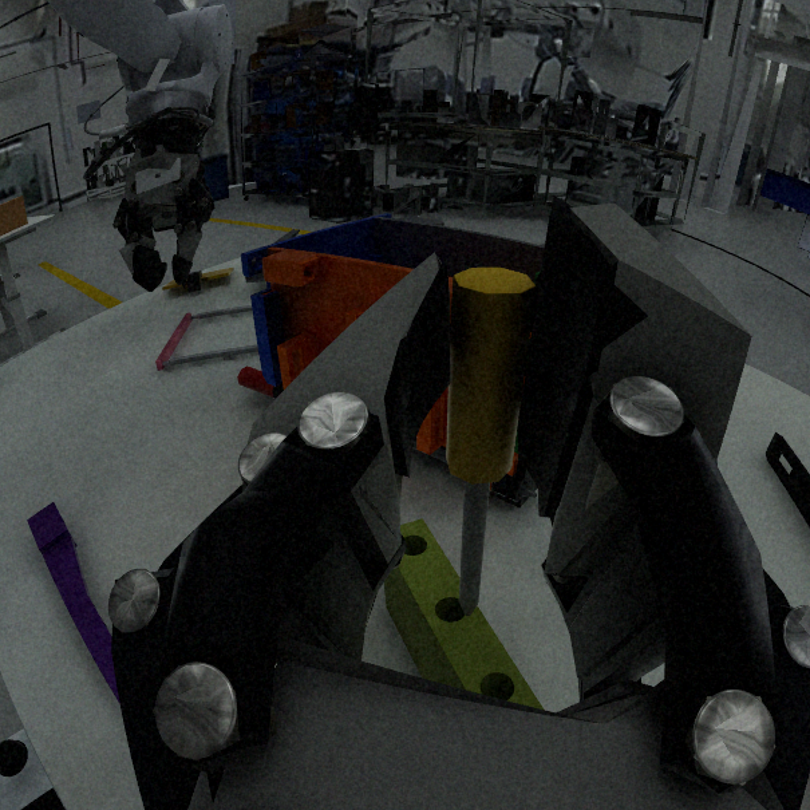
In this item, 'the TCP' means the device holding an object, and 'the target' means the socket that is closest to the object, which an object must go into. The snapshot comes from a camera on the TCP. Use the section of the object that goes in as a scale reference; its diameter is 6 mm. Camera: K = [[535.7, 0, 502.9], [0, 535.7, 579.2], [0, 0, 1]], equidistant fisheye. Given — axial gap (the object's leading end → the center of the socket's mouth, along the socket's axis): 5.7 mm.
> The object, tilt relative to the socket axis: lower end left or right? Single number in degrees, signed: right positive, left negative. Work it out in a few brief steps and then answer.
Lower end at (467, 614)
50 mm back along its center line: (476, 495)
If it were straight, that would be at (478, 489)
The difference has a component of 1.9 px left
At about 4.14 px/mm, that's 1.9 / 4.14 = 0.5 mm
Its tail end leans asin(0.5 / 50) = 1° that way, so its lower end points right
=> 1
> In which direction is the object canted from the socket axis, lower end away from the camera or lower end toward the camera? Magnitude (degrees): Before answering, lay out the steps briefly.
If it were straight, the object would be seen about 37° from end-on
It's seen about 34° from end-on
Its tail end leans 37 - 34 = 3° toward the camera, so its lower end points away from the camera
=> 3° away
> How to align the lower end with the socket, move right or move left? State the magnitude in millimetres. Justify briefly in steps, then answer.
Lower end at (467, 614), socket at (450, 609)
Gap along the axis ≈ 5.7 mm
Pushed straight in, it lands at (467, 624)
Its miss has a component of 17.3 px right
Scale that way ≈ 3.09 px/mm
Offset = 17.3 / 3.09 = 5.6 mm
=> 5.6 mm left
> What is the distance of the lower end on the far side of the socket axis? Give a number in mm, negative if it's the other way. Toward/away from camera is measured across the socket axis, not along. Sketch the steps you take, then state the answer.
Lower end at (467, 614), socket at (450, 609)
Gap along the axis ≈ 5.7 mm
Pushed straight in, it lands at (467, 624)
Its miss has a component of 14.2 px toward the camera
Scale that way ≈ 2.48 px/mm
Offset = 14.2 / 2.48 = 5.7 mm
=> -5.7
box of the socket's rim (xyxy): [434, 597, 466, 622]
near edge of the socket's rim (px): (449, 622)
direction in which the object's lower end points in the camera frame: [-0.09, 0.62, 0.78]
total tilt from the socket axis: 3°
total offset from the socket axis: 8.0 mm
